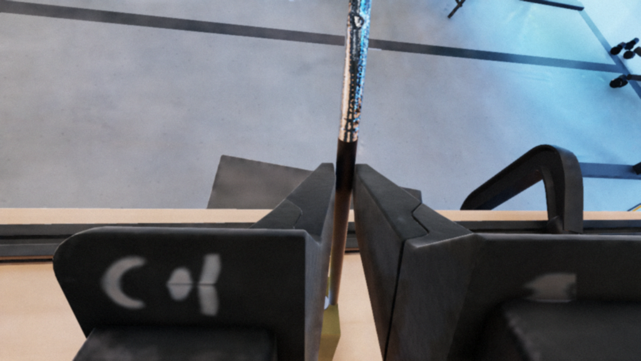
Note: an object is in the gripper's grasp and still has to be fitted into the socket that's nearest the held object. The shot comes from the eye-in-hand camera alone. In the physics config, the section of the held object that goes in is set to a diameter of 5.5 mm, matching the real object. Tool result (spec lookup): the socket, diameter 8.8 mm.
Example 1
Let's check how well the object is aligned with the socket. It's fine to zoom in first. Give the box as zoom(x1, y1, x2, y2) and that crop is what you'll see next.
zoom(290, 240, 390, 340)
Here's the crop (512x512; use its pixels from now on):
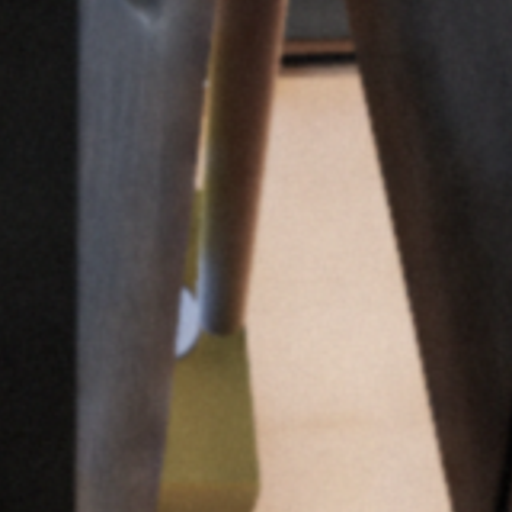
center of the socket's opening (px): [155, 318]
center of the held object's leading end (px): [220, 318]
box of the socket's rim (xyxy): [111, 276, 198, 361]
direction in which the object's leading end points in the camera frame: [-0.02, 0.72, 0.70]
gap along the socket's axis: 2.4 mm
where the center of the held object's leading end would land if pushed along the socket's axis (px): [217, 329]
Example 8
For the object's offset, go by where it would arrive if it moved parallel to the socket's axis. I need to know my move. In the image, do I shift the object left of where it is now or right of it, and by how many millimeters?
Left of it, 6.4 mm
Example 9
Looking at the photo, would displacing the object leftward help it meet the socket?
Yes
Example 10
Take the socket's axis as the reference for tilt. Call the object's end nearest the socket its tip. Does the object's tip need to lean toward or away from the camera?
It needs to lean toward the camera.
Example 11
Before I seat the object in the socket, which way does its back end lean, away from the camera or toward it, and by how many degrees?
Toward the camera, by 2 degrees.
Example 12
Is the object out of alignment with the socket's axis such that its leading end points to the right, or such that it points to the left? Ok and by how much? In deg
right, 4 deg
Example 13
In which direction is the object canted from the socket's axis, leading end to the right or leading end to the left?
right
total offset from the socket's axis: 6.4 mm
